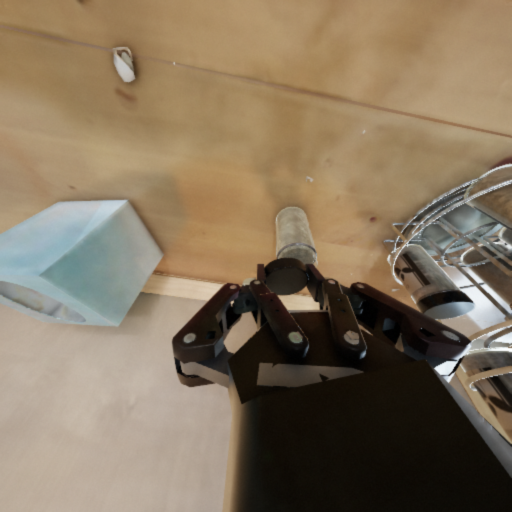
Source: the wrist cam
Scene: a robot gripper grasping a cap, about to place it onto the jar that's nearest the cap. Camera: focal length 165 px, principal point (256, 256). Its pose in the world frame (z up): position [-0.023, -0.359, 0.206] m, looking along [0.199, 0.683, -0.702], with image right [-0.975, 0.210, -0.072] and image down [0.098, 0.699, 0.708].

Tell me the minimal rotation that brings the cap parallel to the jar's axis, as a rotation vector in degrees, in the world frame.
[-1, 6, 0]
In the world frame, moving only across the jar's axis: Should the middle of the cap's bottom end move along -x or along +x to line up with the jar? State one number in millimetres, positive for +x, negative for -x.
-14.4
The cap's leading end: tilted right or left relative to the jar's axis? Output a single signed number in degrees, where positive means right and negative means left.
-6
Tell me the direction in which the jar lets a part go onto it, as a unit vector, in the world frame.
[0.00, 0.00, -1.00]
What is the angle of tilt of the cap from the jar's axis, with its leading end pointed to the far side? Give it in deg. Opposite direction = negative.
1
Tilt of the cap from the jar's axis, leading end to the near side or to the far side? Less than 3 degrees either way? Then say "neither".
neither
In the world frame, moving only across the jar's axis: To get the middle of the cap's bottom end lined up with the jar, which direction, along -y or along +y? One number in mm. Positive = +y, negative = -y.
1.3
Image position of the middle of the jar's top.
(297, 266)
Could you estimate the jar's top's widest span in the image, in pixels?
40 px
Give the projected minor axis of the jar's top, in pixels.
25 px
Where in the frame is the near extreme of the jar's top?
(296, 252)
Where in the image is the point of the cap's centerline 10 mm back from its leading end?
(285, 280)
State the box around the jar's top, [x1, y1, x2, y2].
[278, 252, 317, 277]
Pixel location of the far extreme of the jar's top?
(298, 278)
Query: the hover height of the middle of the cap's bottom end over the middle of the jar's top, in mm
8.8 mm
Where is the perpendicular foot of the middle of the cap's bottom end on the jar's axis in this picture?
(298, 272)
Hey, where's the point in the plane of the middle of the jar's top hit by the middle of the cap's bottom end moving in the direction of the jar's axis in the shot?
(283, 266)
